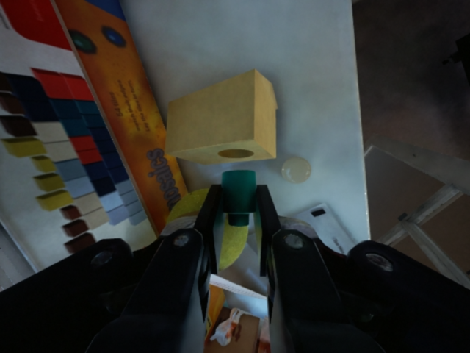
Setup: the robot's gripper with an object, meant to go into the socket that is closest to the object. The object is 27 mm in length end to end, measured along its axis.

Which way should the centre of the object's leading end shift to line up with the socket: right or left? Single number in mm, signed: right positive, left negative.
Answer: -1.8
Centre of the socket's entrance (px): x=235, y=154
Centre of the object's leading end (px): x=238, y=172
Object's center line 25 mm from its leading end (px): x=238, y=220
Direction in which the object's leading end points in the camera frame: [0.00, -0.99, 0.12]
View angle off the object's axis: 81.4 degrees
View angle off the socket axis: 74.9 degrees
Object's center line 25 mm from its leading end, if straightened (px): x=237, y=220
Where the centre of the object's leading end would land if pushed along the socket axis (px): x=238, y=153
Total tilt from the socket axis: 1.2 degrees
